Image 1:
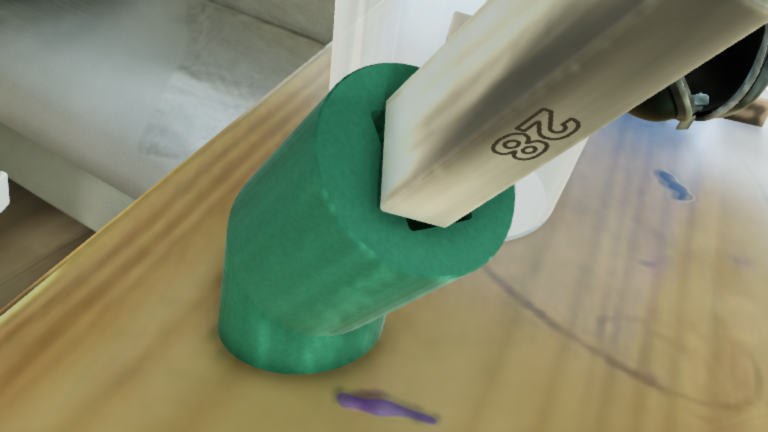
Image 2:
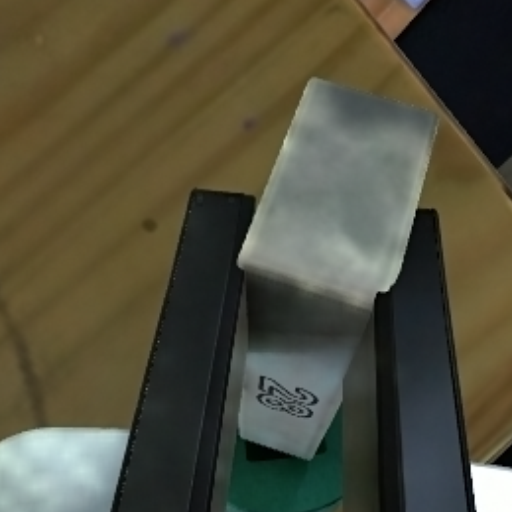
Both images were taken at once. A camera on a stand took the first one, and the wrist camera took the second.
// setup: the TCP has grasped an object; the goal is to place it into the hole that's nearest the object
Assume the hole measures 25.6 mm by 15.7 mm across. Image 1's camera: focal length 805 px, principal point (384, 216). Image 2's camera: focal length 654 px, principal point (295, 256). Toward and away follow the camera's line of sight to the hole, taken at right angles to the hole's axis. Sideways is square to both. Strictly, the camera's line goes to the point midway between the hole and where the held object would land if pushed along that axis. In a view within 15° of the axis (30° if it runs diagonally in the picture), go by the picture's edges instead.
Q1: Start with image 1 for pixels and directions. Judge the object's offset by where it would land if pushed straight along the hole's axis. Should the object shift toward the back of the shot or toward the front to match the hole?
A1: Toward the back

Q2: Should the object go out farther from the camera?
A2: Yes

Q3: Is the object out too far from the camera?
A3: No

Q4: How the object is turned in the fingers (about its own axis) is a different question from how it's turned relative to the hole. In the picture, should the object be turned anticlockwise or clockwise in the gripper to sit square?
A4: anticlockwise

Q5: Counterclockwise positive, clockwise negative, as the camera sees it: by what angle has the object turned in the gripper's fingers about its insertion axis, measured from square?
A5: -12°

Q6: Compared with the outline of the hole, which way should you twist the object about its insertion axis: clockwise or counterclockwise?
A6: Twist it counterclockwise.

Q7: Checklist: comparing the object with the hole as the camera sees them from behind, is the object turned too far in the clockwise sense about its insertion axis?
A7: Yes
